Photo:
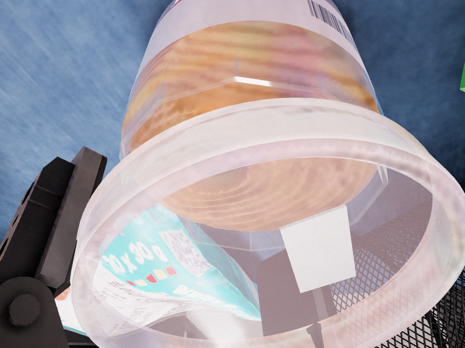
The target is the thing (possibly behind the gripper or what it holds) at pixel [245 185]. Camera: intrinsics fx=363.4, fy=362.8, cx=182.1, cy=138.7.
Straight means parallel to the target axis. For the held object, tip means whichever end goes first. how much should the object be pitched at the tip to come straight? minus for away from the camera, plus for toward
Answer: +8°
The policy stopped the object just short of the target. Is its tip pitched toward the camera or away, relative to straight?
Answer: Its tip is pitched away from the camera.
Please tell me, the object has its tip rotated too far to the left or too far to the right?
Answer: Too far to the left.
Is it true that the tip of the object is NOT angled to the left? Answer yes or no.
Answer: no
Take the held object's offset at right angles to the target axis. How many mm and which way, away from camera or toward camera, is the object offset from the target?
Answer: 4 mm toward the camera.
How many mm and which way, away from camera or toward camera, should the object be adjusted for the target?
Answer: 4 mm away from the camera.
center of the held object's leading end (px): (257, 253)
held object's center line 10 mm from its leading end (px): (268, 291)
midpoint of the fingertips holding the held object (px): (195, 211)
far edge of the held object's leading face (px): (261, 339)
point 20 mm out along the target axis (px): (245, 245)
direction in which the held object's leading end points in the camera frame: [-0.08, -0.57, 0.82]
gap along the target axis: 24 mm
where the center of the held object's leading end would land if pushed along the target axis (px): (255, 176)
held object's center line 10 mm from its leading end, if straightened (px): (258, 294)
